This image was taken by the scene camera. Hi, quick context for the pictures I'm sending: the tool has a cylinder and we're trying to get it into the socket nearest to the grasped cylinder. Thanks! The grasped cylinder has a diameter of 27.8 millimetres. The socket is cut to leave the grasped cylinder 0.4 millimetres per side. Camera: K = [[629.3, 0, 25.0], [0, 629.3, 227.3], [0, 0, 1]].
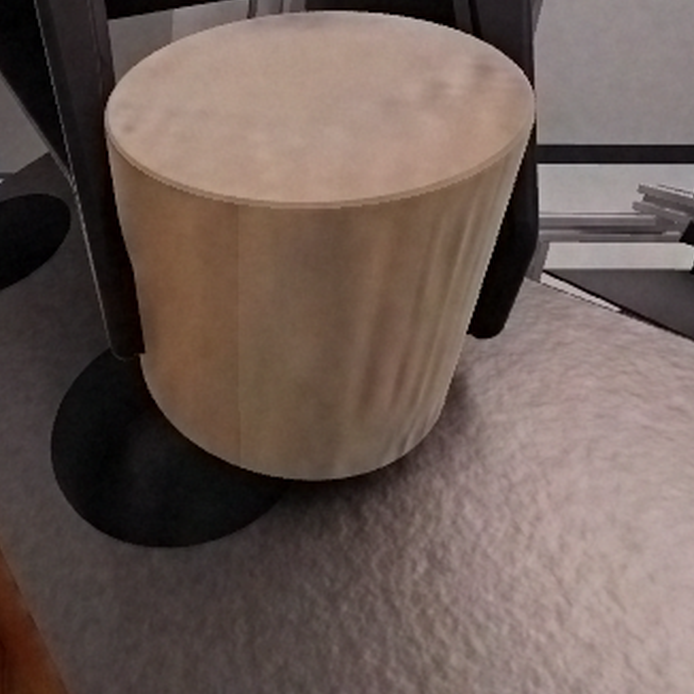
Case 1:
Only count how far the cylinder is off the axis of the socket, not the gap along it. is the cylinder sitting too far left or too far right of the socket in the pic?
too far right

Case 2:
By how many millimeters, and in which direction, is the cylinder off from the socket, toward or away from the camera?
0.6 mm toward the camera

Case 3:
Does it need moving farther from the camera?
Yes.

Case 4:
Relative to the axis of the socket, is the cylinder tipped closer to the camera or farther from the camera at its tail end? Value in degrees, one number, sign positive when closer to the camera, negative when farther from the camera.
+5
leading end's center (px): (281, 352)
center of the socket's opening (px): (171, 417)
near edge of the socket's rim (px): (206, 542)
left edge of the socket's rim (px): (50, 454)
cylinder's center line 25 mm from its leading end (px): (292, 140)
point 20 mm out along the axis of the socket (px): (108, 286)
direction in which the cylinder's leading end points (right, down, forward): [0.21, 0.77, 0.60]
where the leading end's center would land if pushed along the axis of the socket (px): (291, 385)
